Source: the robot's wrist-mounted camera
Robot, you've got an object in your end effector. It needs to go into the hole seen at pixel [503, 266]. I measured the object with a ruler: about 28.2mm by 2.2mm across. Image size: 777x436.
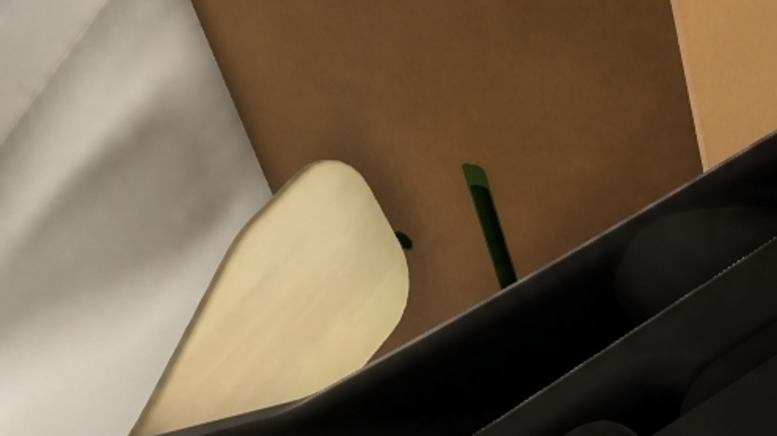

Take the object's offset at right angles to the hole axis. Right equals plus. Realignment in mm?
17 mm
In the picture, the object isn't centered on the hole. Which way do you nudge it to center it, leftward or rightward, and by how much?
Rightward, 17 mm
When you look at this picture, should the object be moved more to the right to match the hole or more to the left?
right
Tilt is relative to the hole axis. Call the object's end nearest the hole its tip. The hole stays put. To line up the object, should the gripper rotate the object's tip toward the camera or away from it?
Rotate the tip 4° toward the camera.
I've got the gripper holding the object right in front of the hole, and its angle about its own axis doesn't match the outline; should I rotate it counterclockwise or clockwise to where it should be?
Rotate it 11° clockwise.
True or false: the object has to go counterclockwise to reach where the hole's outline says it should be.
False.
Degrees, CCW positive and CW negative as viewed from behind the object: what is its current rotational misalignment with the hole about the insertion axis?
11°
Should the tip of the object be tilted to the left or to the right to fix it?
The tip should be tilted to the right.
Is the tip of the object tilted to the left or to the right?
The tip is tilted to the left.
